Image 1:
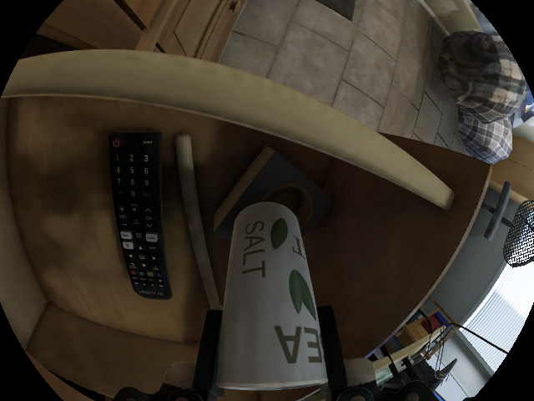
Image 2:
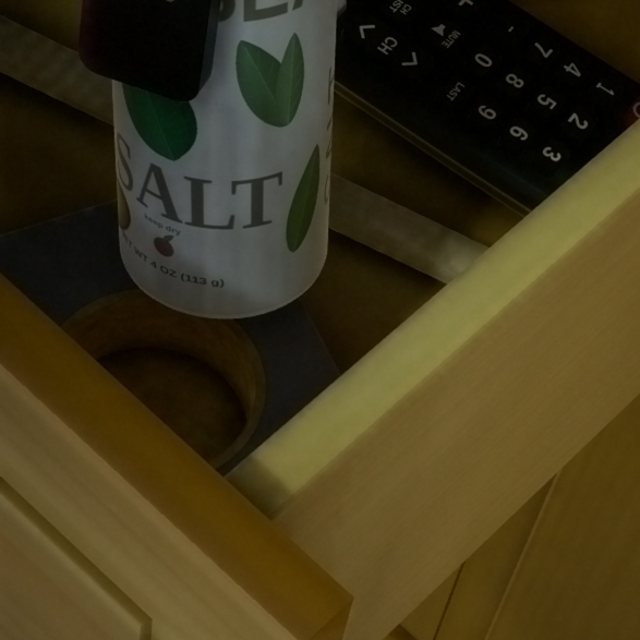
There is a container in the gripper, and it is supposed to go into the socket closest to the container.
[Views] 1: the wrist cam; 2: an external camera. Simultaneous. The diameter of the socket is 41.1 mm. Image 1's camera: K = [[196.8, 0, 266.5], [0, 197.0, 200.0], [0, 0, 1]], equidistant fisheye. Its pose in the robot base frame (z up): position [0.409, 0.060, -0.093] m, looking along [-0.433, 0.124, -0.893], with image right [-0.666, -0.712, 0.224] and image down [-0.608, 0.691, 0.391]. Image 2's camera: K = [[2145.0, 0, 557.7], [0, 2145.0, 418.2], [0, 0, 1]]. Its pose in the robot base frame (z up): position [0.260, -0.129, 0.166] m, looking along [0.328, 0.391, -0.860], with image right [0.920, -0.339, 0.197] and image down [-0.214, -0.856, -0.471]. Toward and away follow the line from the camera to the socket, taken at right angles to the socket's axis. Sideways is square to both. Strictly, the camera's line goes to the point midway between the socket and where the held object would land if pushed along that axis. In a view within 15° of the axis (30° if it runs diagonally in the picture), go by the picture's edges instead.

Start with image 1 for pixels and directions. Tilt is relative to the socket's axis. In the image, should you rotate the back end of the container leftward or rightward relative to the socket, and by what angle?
Rightward, 14°
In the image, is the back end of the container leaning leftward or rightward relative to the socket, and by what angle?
Leftward, 14°
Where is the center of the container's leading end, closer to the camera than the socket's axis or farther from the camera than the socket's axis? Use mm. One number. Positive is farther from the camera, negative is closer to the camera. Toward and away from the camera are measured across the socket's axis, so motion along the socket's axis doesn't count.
-12.7
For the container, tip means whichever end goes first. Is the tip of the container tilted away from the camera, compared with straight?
No
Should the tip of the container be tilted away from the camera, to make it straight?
Yes
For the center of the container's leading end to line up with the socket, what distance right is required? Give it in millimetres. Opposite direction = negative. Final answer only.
17.3
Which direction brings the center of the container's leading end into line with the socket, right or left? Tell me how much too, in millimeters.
right, 17.3 mm
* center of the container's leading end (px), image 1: (266, 227)
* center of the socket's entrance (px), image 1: (286, 211)
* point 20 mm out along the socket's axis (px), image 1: (295, 224)
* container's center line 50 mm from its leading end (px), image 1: (269, 298)
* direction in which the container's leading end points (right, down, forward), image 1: [-0.03, -0.55, 0.83]
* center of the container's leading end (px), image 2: (224, 251)
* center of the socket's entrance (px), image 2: (153, 384)
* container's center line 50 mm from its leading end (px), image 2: (223, 49)
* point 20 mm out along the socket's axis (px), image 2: (156, 334)
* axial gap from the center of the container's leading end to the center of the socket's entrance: 23.8 mm
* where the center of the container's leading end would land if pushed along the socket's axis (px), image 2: (217, 313)
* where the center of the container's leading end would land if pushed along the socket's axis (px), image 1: (259, 210)
